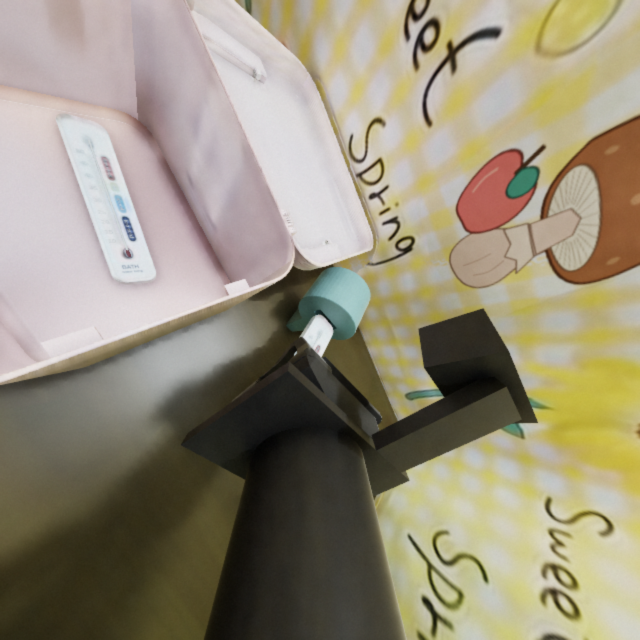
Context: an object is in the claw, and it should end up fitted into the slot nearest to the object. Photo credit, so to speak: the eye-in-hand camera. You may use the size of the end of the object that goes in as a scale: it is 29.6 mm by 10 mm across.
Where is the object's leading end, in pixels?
(324, 321)
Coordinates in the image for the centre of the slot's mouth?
(325, 320)
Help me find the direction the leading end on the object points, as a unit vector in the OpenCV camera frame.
[0.40, -0.69, 0.60]
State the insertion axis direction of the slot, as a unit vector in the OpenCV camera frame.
[0.45, -0.72, 0.53]
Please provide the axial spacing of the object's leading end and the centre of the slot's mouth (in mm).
0.8
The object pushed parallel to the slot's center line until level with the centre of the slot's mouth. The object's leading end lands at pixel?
(325, 320)
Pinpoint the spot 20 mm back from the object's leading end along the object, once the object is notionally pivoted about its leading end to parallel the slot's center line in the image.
(316, 334)
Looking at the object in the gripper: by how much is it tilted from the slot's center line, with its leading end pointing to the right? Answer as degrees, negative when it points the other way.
-1
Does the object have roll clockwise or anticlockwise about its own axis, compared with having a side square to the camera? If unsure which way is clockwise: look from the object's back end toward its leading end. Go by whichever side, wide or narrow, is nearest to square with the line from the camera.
Clockwise
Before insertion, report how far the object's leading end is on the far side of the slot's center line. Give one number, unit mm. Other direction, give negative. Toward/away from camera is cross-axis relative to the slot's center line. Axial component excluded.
2.0
